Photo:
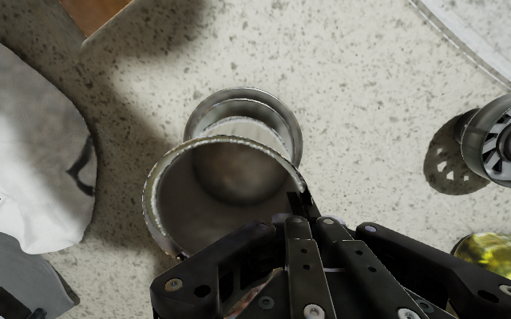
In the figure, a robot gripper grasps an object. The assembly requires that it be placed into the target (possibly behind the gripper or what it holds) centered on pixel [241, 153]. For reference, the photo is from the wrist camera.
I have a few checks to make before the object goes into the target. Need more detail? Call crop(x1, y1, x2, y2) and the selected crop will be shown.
crop(130, 70, 340, 280)
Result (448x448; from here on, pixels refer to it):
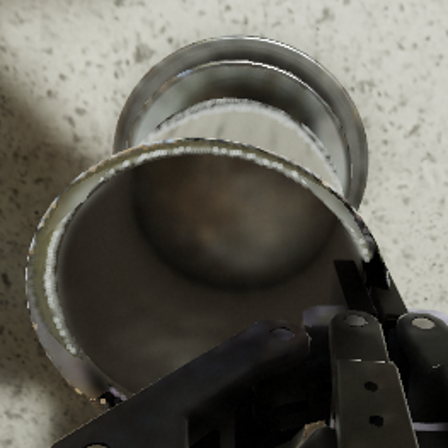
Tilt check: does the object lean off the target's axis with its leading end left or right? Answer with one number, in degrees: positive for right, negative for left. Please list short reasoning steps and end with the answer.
Leading end at (235, 200)
50 mm back along its center line: (220, 259)
If it were straight, that would be at (224, 251)
The difference has a component of 2.7 px left
At about 2.96 px/mm, that's 2.7 / 2.96 = 0.9 mm
Its rear end leans asin(0.9 / 50) = 1° that way, so its leading end points right
Answer: 1
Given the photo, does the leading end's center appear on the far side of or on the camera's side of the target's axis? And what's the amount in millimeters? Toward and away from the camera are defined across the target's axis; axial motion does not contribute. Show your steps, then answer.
Leading end at (235, 200), target at (237, 177)
Gap along the axis ≈ 33.4 mm
Pushed straight in, it lands at (239, 176)
Its miss has a component of 1.1 px towards the camera
Scale that way ≈ 1.95 px/mm
Offset = 1.1 / 1.95 = 0.6 mm
Answer: 0.6 mm to the camera's side
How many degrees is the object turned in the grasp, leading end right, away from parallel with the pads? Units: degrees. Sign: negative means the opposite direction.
2
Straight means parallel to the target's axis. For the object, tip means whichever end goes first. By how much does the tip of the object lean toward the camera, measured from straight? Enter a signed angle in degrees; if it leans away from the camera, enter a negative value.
4°
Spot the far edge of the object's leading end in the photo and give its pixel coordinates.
(217, 285)
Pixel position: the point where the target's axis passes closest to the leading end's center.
(232, 201)
